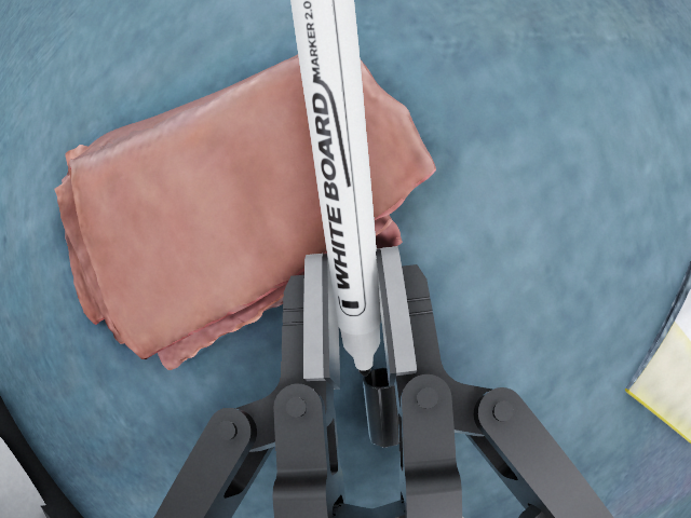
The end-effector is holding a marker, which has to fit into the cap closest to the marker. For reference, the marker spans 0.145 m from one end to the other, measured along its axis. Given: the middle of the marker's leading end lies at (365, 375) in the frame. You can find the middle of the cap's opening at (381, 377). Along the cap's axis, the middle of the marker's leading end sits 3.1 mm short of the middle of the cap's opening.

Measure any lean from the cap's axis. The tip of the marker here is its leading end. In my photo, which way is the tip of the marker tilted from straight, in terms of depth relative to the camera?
Away from the camera
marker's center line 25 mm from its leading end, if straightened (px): (357, 314)
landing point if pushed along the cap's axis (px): (366, 381)
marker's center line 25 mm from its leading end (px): (359, 324)
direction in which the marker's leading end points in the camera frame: [0.11, 0.88, 0.46]
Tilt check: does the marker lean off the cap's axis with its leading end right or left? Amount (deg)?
1 deg left
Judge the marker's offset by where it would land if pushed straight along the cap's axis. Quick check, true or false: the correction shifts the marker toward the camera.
False
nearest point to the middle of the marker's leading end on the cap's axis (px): (381, 370)
